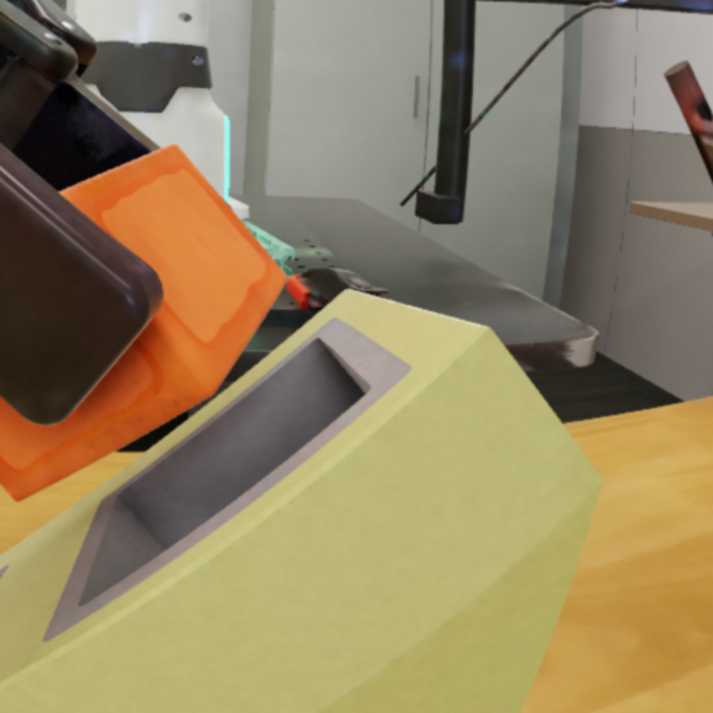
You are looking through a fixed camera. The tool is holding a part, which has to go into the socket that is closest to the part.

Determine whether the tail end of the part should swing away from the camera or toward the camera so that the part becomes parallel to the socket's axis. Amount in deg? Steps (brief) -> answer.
If it were straight, the part would be seen about 83° from end-on
It's seen about 81° from end-on
Its tail end leans 83 - 81 = 2° toward the camera, so its leading end points away from the camera
Answer: 2° away
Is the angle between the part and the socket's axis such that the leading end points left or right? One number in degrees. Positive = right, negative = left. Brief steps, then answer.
Leading end at (160, 390)
10 mm back along its center line: (116, 336)
If it were straight, that would be at (115, 337)
The difference has a component of 1.4 px right
At about 7.03 px/mm, that's 1.4 / 7.03 = 0.2 mm
Its tail end leans asin(0.2 / 10) = 1° that way, so its leading end points left
Answer: -1
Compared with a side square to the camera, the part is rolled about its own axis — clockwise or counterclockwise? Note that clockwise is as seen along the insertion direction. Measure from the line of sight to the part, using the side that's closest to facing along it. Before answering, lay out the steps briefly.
Across its leading end, its midline runs from (75, 441) to (262, 325)
Square to the camera, that would run from (56, 470) to (262, 308)
So it's rolled about 35° clockwise
Answer: Clockwise
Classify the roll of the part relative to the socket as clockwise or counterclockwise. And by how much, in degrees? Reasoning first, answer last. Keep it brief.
Across its leading end, its midline runs from (75, 441) to (262, 325)
Matched to the socket, that would run from (58, 464) to (266, 309)
So it's rolled about 25° clockwise
Answer: 25° clockwise
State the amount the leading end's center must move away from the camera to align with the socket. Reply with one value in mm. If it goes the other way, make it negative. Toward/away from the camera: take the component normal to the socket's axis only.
-7.2
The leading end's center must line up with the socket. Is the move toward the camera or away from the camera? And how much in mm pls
7.2 mm toward
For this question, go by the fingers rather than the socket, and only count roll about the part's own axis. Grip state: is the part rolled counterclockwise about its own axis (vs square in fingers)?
No
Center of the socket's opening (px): (219, 454)
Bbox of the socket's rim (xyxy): [76, 336, 379, 610]
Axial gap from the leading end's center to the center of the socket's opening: 11.1 mm
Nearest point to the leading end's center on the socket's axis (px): (167, 393)
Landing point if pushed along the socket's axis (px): (209, 448)
